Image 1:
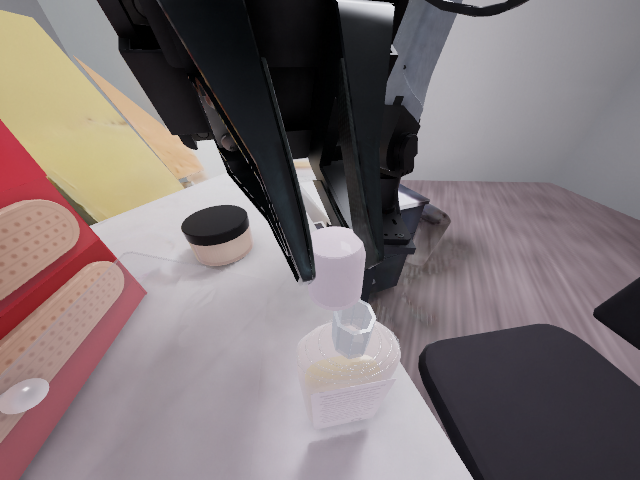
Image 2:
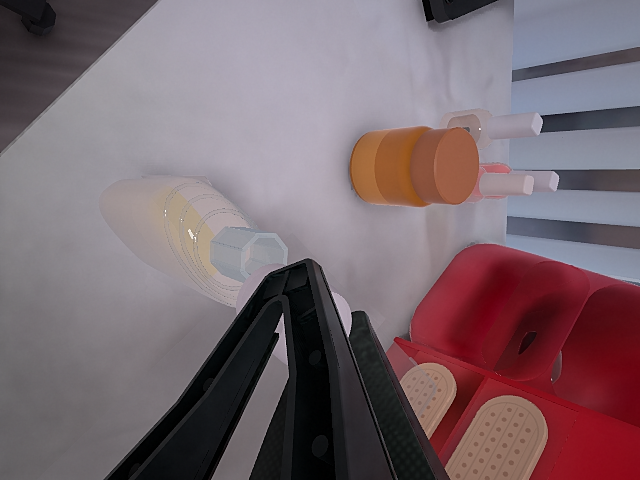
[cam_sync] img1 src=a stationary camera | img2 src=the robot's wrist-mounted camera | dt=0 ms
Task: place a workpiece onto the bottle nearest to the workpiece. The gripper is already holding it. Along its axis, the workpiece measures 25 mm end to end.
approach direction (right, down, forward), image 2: [-0.63, -0.11, 0.77]
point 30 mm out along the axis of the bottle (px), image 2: [332, 279]
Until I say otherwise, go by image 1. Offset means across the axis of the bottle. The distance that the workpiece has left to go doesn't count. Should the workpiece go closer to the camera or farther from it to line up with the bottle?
Closer
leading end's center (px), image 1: [334, 288]
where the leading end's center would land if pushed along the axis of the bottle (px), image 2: [257, 295]
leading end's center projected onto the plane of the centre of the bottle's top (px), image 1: [334, 299]
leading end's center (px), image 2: [271, 300]
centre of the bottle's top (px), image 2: [264, 259]
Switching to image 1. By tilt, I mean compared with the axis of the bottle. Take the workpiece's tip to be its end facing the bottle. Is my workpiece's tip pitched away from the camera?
No.
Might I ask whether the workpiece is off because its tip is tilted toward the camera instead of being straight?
Yes
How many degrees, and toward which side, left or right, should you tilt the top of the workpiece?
4 degrees, right
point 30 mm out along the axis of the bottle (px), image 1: [364, 257]
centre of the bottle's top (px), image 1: [354, 314]
